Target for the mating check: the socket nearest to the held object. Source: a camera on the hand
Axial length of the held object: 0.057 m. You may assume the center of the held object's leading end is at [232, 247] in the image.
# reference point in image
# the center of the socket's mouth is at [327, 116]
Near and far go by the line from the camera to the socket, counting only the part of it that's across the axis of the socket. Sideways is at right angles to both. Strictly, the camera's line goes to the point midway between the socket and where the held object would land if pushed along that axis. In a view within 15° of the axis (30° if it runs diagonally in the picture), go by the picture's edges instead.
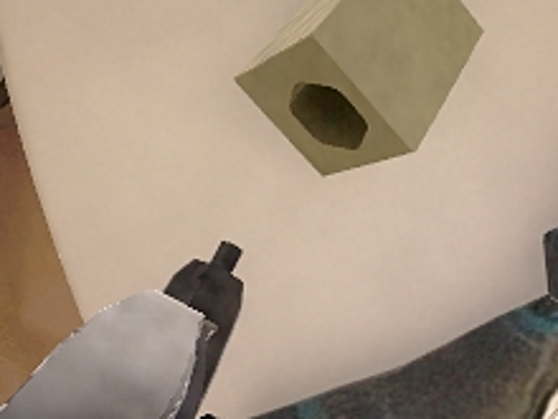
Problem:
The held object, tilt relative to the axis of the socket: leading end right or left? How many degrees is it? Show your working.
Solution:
Leading end at [232, 247]
10 mm back along its center line: [211, 286]
If it were straight, that would be at [204, 282]
The difference has a component of 8.1 px right
At about 4.8 px/mm, that's 8.1 / 4.8 = 1.7 mm
Its tail end leans asin(1.7 / 10) = 10° that way, so its leading end points left
So: left, 10°
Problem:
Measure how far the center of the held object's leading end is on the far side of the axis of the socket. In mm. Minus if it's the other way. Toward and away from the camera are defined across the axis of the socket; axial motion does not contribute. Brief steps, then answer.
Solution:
Leading end at [232, 247], socket at [327, 116]
Gap along the axis ≈ 35.0 mm
Pushed straight in, it lands at [315, 139]
Its miss has a component of 24.7 px away from the camera
Scale that way ≈ 2.33 px/mm
Offset = 24.7 / 2.33 = 10.6 mm
So: 10.6
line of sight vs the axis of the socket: 55°
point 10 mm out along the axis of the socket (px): [304, 146]
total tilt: 10°
